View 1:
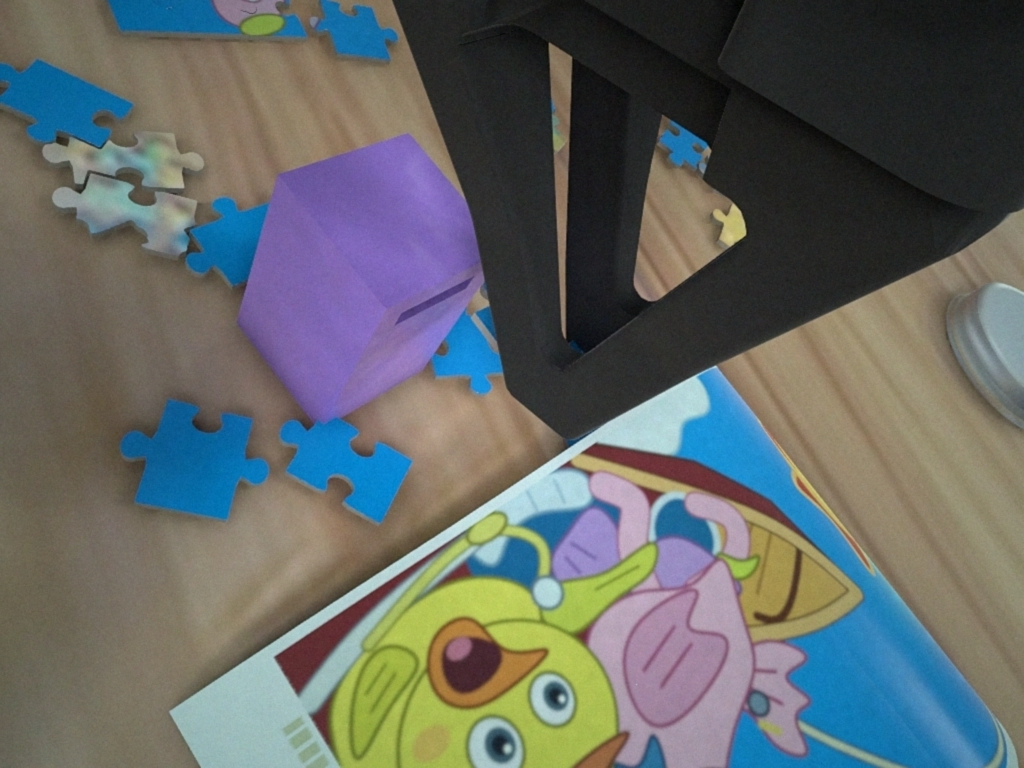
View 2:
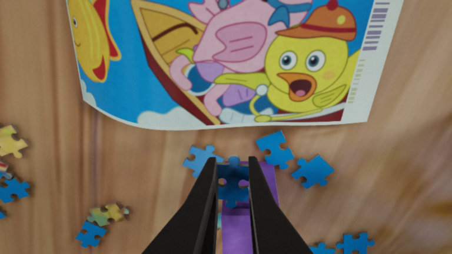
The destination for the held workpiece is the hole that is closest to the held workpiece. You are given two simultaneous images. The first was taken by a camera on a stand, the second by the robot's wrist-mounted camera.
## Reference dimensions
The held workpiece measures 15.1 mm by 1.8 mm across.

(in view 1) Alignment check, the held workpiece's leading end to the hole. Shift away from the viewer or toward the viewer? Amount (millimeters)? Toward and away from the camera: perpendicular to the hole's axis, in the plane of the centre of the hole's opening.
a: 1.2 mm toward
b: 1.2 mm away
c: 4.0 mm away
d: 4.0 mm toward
d
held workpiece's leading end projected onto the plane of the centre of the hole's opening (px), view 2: (231, 209)

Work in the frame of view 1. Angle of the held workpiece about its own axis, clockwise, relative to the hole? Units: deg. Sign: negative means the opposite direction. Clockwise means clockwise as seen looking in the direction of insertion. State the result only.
1.2

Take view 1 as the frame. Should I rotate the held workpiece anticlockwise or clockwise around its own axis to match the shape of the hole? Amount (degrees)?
anticlockwise, 1.2°
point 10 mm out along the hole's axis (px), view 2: (251, 189)
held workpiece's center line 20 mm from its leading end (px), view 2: (233, 173)
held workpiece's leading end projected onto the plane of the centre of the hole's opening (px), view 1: (480, 271)

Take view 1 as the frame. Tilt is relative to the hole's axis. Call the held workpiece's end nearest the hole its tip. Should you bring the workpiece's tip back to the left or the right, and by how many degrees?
The left, 2.5°

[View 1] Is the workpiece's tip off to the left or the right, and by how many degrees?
The right, 2.5°
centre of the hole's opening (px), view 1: (435, 300)
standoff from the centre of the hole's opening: 2.0 mm

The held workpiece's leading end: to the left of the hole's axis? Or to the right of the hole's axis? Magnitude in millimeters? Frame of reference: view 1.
right, 9.2 mm

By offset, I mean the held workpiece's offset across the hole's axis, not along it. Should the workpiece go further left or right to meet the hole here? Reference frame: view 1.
left
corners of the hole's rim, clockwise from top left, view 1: (401, 313), (474, 275), (466, 288), (393, 325)
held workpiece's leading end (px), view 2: (230, 206)
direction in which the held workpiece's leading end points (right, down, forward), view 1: [-0.59, -0.79, 0.17]
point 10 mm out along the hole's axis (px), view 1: (471, 344)

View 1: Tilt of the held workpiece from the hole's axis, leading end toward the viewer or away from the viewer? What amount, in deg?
away, 3.0°

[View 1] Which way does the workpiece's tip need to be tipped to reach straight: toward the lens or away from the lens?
Toward the lens, by 3.0°.
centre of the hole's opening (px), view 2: (250, 205)
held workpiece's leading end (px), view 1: (487, 279)

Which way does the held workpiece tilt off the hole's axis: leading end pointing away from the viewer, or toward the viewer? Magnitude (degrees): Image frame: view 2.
away, 0.7°

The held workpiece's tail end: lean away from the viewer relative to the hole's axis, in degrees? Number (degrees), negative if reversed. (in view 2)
-0.7

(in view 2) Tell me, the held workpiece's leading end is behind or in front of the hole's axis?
in front
